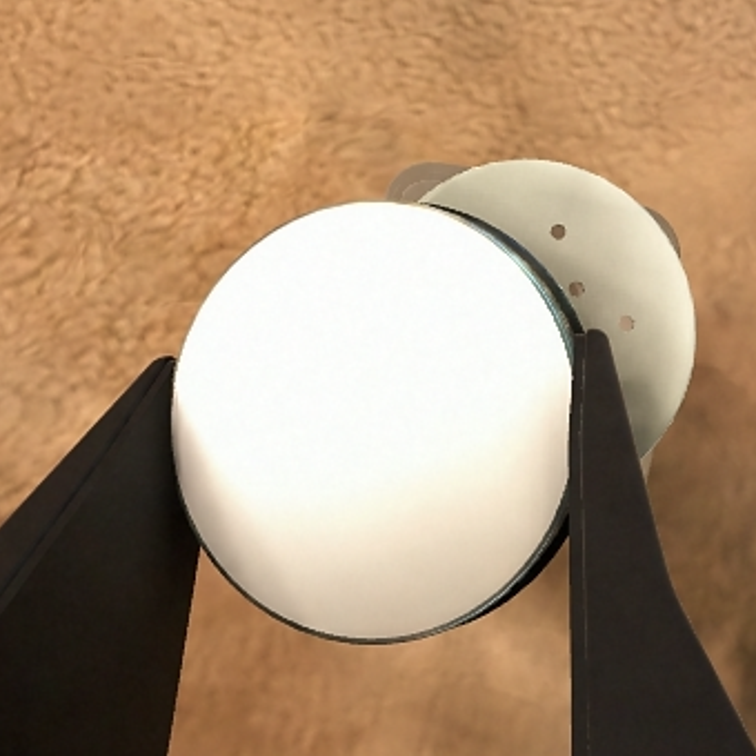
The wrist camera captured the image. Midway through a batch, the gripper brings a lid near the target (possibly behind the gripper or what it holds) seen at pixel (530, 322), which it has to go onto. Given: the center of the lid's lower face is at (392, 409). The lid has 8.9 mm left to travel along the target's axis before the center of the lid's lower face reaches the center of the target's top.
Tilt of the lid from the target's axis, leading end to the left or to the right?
right

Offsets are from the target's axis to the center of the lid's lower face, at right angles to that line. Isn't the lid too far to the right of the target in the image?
No

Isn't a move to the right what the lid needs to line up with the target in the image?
Yes

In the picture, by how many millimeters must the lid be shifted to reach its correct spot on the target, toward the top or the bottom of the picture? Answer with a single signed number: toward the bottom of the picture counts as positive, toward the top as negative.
-9.7 mm

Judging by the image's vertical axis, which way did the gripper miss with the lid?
Down
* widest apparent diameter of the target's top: 344 px
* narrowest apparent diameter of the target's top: 332 px
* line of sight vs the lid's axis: 13 degrees
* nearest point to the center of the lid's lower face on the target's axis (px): (540, 316)
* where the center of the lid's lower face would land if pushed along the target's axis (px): (392, 410)
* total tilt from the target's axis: 14 degrees
